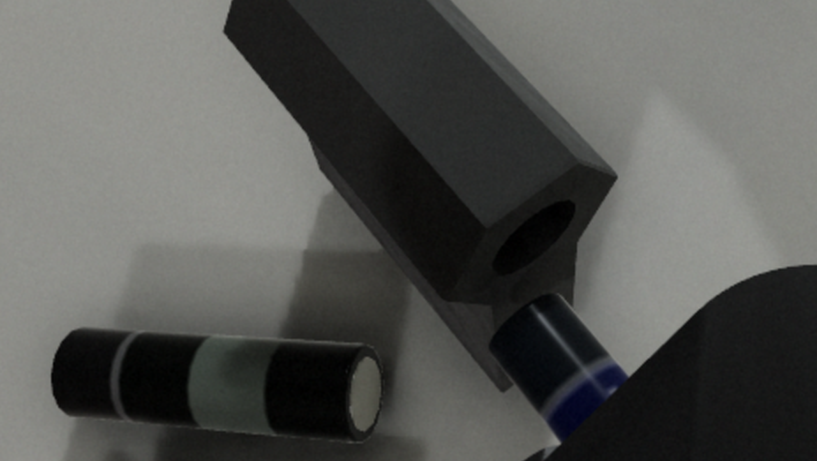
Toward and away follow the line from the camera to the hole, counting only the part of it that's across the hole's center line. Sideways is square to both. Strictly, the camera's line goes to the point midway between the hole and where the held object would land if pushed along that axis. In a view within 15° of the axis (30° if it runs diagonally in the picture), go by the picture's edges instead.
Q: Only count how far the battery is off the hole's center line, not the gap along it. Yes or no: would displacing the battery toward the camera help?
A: Yes
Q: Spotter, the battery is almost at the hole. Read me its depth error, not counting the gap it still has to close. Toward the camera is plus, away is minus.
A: -7.2 mm
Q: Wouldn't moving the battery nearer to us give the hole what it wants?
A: Yes
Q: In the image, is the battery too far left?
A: Yes
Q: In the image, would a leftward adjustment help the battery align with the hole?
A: No
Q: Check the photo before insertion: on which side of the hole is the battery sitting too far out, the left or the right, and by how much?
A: The left, 6.9 mm
